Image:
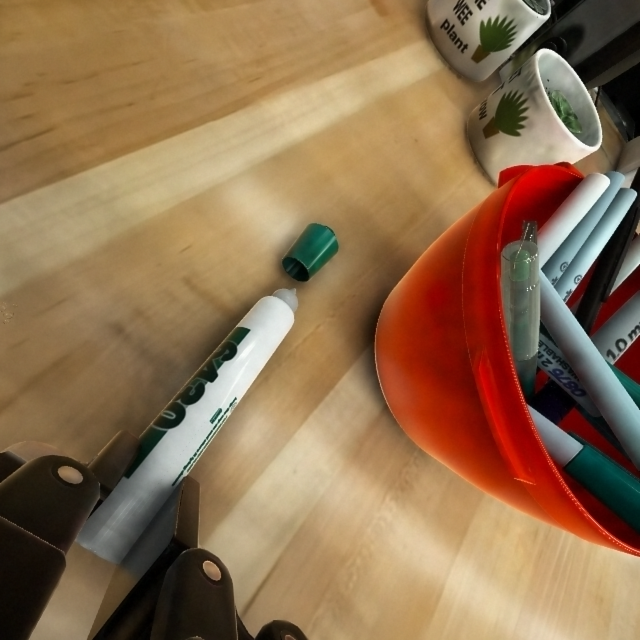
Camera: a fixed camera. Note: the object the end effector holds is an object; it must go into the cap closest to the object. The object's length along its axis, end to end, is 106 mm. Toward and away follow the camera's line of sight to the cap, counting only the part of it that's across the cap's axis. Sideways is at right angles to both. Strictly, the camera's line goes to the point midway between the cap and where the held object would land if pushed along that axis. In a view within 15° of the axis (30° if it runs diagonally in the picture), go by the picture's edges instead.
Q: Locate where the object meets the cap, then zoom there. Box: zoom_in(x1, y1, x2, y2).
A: zoom_in(220, 220, 390, 390)
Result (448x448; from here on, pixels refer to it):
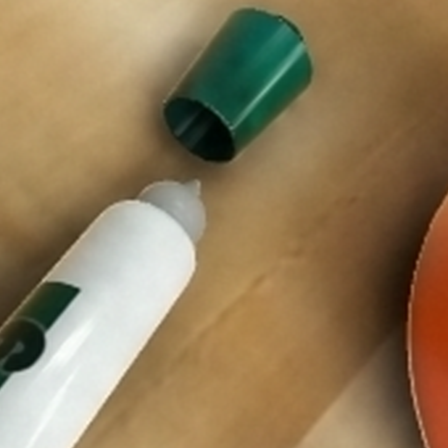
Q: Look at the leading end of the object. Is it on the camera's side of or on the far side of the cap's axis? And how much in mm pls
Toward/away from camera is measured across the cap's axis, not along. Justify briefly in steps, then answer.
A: Leading end at (197, 182), cap at (199, 130)
Gap along the axis ≈ 5.9 mm
Pushed straight in, it lands at (216, 159)
Its miss has a component of 10.9 px away from the camera
Scale that way ≈ 3.11 px/mm
Offset = 10.9 / 3.11 = 3.5 mm
Answer: 3.5 mm to the far side
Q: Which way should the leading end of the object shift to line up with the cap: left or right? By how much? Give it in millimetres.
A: 5.3 mm left
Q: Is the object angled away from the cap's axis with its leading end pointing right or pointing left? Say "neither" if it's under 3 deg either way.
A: neither
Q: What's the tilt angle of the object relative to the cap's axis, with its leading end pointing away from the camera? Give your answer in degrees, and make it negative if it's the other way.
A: 10
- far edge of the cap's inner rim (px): (186, 147)
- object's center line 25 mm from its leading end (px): (118, 281)
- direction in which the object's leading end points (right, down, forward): [0.43, -0.66, 0.62]
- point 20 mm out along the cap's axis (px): (128, 211)
